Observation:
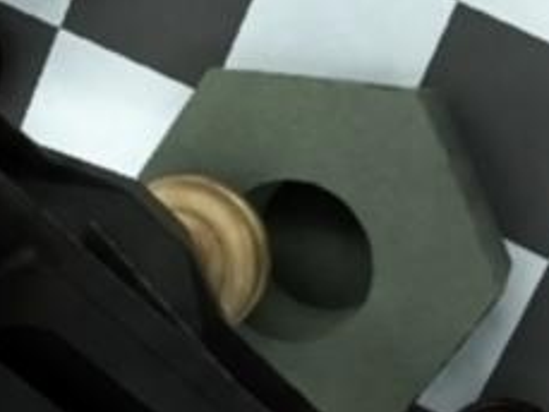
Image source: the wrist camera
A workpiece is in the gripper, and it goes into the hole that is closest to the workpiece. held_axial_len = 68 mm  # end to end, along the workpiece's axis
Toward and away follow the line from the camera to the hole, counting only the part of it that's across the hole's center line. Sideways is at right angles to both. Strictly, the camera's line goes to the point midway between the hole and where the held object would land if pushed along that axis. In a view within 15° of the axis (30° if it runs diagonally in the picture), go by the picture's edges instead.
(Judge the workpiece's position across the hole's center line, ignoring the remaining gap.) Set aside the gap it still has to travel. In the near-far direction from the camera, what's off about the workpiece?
It's too far from the camera.
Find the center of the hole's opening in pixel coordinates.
x=292, y=261
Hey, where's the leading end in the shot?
x=197, y=252
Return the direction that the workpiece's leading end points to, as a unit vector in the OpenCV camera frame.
[0.30, -0.12, 0.95]
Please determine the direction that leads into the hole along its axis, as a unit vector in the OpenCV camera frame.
[0.30, -0.12, 0.95]
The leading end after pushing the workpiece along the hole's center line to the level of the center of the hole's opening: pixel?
x=206, y=248
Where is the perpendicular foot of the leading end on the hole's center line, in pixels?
x=285, y=266
